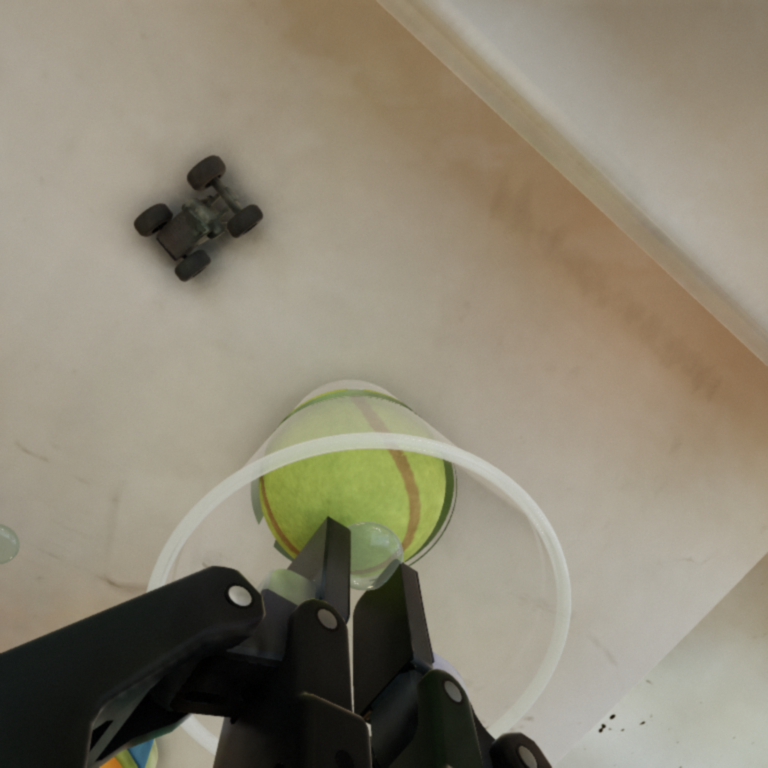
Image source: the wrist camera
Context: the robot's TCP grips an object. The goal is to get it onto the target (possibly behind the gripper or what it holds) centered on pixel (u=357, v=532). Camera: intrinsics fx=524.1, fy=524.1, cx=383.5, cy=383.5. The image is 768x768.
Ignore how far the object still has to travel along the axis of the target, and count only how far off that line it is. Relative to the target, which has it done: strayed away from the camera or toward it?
away

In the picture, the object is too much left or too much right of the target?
Too much right
